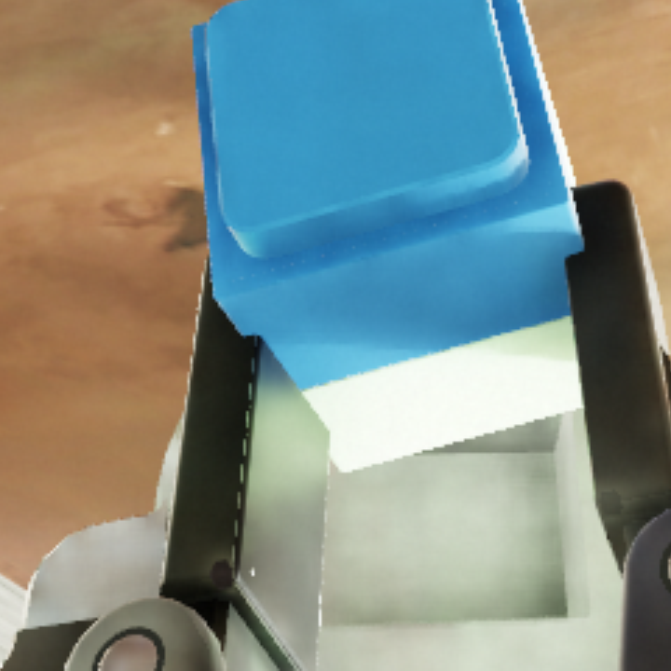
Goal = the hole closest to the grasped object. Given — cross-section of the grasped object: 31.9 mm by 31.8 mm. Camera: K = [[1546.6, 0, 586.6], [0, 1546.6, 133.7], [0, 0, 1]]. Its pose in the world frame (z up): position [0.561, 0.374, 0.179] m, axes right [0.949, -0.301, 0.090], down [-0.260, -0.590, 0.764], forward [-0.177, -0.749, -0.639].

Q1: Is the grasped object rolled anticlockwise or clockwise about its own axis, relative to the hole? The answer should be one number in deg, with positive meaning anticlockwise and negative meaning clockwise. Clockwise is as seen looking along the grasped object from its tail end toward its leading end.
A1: +7
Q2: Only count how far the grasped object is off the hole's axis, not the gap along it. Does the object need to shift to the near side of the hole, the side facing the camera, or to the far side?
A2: near
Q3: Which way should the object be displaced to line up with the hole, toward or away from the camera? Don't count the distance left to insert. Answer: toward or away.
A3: toward
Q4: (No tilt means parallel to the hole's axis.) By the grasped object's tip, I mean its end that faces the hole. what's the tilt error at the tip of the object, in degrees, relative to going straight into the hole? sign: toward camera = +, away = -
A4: -7°
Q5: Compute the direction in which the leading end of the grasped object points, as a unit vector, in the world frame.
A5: [-0.14, -0.99, -0.07]
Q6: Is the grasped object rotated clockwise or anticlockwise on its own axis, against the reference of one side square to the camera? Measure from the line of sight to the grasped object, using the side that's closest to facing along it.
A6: Clockwise
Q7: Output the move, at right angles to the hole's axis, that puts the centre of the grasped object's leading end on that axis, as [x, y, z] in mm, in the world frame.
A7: [0.8, -0.4, 5.8]
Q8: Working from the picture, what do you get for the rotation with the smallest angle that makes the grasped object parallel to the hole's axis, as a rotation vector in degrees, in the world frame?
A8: [-4, 2, -17]
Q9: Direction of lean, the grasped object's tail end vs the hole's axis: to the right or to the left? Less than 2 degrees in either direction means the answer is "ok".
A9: Left
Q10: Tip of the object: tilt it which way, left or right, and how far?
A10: 16° to the left
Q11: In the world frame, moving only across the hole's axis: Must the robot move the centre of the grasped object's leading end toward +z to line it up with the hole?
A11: Yes
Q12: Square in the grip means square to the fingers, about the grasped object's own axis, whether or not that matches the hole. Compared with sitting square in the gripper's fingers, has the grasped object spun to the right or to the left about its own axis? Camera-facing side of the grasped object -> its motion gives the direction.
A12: Right
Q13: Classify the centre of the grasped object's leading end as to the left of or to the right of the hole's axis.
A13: Left
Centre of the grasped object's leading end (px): (460,307)
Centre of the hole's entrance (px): (452,497)
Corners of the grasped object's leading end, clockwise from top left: (308,229), (568,157), (630,394), (340,474)
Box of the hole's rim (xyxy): [318, 384, 591, 627]
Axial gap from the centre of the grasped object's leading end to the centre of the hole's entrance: 34 mm
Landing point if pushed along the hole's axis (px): (443,456)
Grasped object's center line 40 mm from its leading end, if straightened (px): (488,64)
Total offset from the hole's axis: 6 mm
